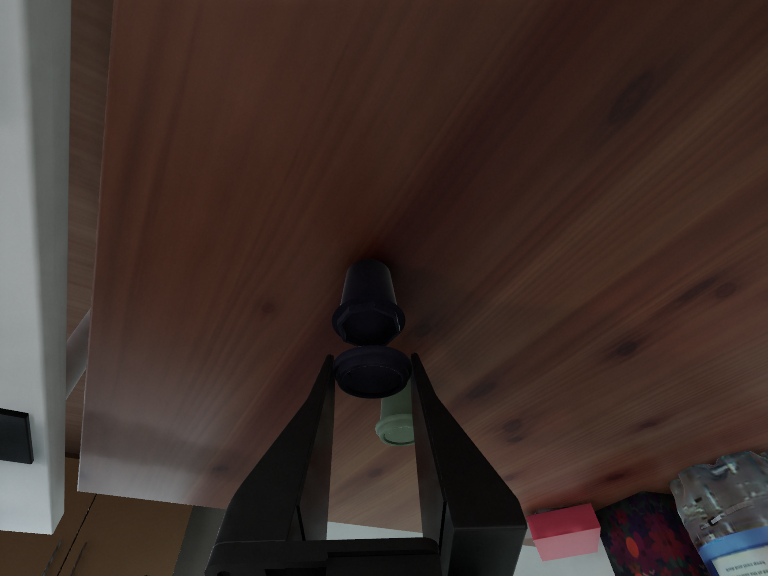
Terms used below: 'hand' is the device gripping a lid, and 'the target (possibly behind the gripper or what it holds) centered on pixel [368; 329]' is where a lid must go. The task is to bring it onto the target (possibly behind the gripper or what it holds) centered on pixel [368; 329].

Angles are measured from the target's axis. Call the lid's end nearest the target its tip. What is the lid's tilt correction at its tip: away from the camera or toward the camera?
The tip needs 2.8° away from the camera.

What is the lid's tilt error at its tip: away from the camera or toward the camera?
The tip is off by 2.8° toward the camera.

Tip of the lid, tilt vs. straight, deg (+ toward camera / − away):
2.8°

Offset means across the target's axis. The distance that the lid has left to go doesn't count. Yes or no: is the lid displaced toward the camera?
No

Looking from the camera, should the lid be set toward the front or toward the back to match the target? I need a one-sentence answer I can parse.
It should be set toward the front.

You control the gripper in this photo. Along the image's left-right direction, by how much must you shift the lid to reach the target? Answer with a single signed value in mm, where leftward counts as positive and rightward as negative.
+1.7 mm

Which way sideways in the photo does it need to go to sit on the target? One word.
left
